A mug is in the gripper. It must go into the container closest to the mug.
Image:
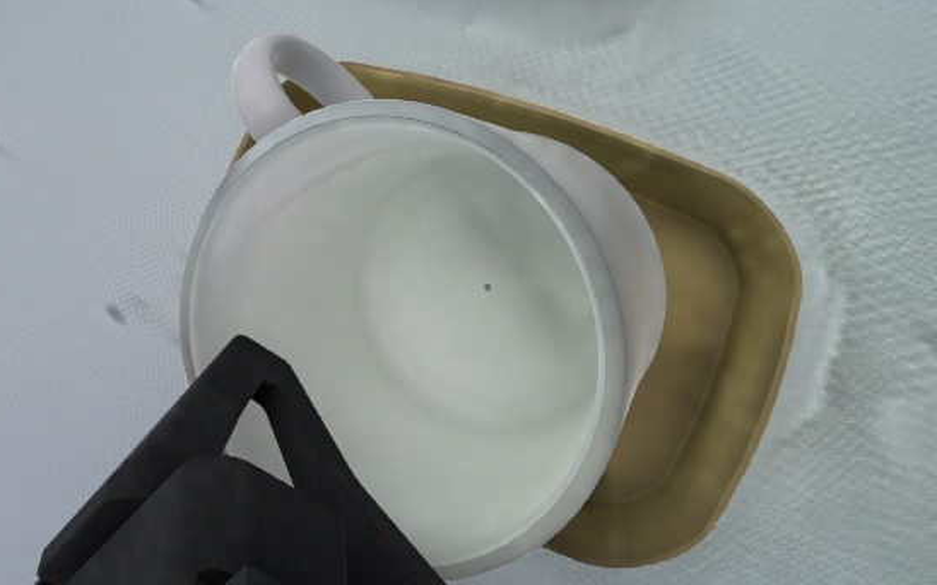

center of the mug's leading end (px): [495, 284]
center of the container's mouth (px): [454, 286]
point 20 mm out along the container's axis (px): [443, 284]
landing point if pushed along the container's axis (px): [500, 285]
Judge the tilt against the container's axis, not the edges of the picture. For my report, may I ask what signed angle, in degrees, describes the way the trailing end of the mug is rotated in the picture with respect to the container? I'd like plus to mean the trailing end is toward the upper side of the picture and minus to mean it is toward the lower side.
-8°
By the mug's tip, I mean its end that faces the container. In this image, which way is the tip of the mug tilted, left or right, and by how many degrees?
Right, 9 degrees
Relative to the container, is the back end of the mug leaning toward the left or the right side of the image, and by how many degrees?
Toward the left side, 9 degrees
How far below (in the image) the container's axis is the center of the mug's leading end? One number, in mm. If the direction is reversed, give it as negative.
-0.1
